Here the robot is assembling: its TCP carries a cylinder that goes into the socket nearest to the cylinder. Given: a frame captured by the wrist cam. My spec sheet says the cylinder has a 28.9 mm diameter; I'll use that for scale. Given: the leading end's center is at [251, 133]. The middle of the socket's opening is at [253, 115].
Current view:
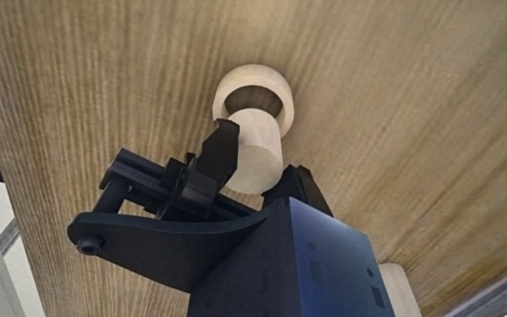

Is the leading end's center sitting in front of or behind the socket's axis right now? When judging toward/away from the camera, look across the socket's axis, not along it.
behind
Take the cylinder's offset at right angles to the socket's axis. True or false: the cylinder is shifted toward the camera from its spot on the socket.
False
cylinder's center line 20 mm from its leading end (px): [250, 156]
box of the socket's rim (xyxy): [221, 85, 285, 141]
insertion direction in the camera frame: [0.03, -0.62, 0.78]
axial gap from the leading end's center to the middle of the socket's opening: 2.5 mm
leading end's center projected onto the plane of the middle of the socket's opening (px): [251, 130]
